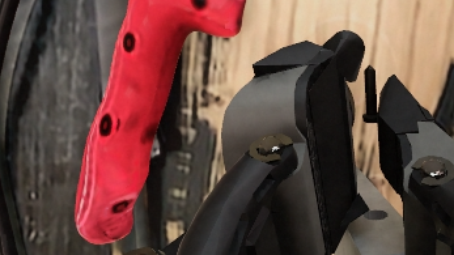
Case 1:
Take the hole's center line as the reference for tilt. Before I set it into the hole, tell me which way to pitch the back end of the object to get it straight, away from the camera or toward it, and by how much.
Away from the camera by 9°
